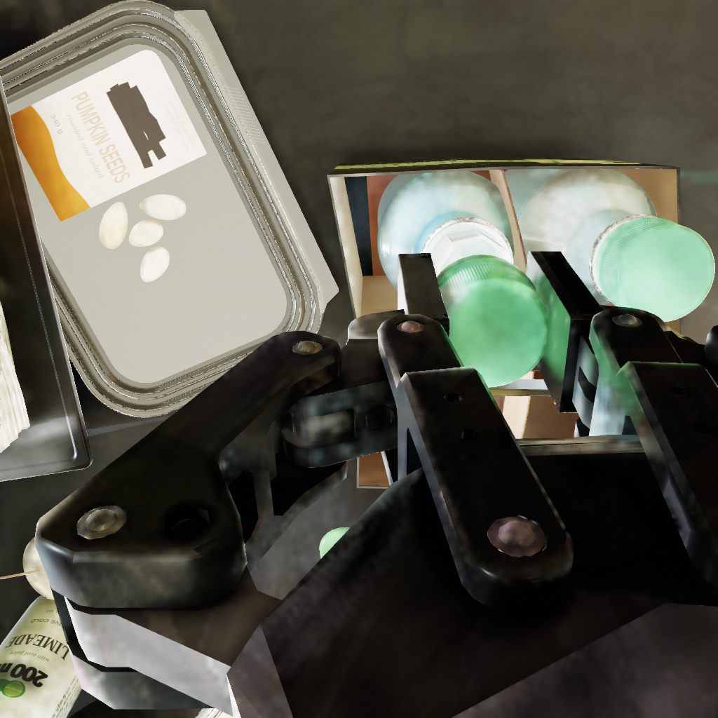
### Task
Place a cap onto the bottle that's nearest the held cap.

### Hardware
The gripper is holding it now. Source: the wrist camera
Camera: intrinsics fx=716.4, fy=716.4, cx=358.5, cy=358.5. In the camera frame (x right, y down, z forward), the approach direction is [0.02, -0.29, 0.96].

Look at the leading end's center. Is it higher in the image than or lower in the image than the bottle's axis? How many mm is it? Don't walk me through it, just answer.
Lower, 3.9 mm

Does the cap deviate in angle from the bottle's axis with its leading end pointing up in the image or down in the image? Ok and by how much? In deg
Up, 8°

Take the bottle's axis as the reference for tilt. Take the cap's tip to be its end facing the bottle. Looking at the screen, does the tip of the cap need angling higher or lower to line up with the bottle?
Lower

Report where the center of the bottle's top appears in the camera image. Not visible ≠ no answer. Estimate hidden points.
(474, 275)

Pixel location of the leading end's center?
(478, 305)

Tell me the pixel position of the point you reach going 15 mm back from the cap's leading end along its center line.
(489, 329)

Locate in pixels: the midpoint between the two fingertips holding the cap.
(475, 292)

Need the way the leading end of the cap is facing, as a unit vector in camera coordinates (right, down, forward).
[-0.01, -0.42, 0.91]

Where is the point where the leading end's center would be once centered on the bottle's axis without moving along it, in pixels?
(484, 289)

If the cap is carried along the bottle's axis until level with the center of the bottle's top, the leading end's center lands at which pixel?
(468, 290)
